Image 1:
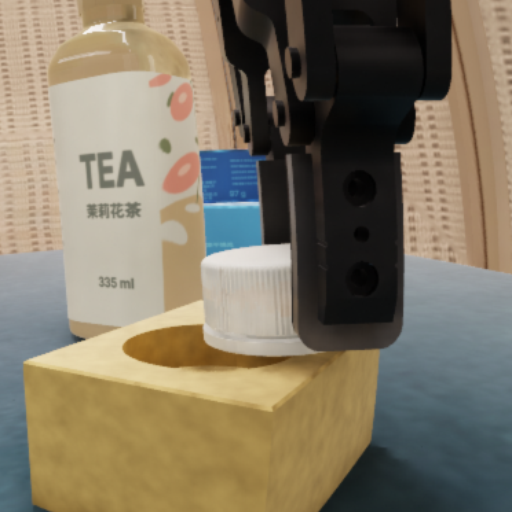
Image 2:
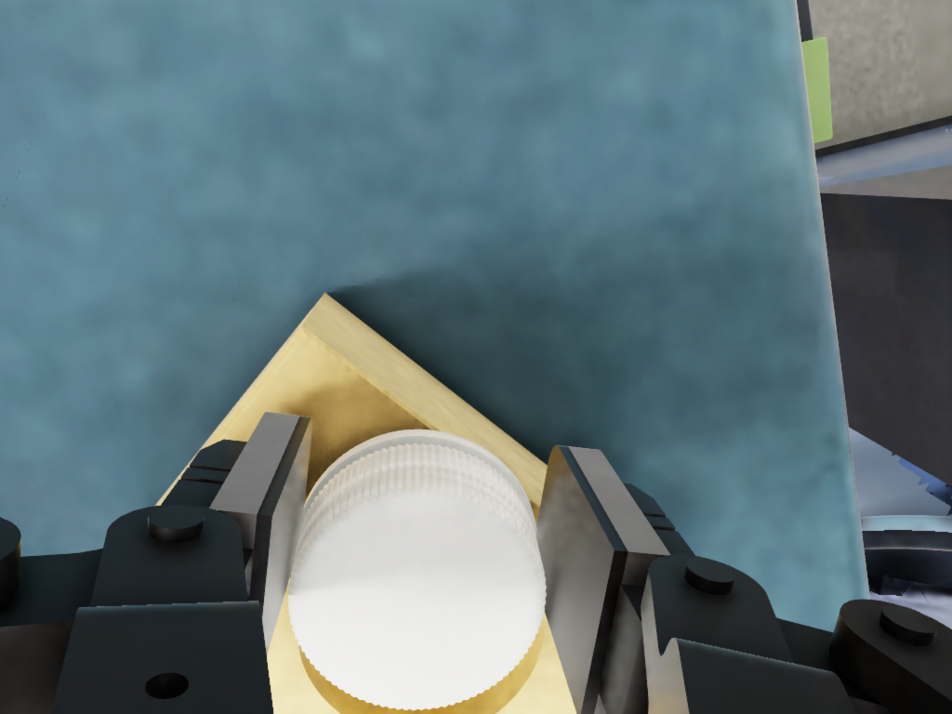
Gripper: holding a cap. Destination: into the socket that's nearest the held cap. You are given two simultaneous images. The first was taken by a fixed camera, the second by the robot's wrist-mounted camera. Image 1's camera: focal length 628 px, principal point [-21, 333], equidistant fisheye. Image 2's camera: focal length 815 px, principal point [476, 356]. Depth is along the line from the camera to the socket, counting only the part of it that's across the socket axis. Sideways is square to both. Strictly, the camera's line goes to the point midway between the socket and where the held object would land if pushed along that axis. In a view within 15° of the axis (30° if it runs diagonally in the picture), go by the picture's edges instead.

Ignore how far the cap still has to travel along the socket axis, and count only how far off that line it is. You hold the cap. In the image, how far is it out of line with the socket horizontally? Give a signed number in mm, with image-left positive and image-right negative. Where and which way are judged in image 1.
-16.8 mm
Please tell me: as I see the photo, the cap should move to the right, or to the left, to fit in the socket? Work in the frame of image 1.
To the left
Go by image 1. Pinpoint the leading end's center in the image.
[283, 333]
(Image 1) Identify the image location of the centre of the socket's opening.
[211, 344]
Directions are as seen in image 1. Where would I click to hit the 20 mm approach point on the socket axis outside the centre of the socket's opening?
[210, 256]
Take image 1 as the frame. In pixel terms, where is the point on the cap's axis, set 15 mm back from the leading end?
[279, 268]
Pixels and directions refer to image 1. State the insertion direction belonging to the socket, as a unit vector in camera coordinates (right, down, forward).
[0.09, 0.97, 0.22]
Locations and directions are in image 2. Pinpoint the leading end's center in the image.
[417, 538]
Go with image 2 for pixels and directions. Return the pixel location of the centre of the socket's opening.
[422, 631]
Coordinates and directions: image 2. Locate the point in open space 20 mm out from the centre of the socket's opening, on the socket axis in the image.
[425, 708]
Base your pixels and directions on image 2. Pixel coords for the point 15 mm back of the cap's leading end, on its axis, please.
[418, 590]
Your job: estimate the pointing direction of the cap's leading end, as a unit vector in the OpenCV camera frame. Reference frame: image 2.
[-0.08, -0.28, 0.96]
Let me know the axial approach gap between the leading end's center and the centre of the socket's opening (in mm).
1.5 mm
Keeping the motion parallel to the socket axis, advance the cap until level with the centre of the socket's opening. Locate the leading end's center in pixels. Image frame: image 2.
[417, 534]
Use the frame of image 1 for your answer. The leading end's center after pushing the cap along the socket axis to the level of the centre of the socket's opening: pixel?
[283, 339]
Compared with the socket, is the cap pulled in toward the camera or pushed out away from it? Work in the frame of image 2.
Pulled in
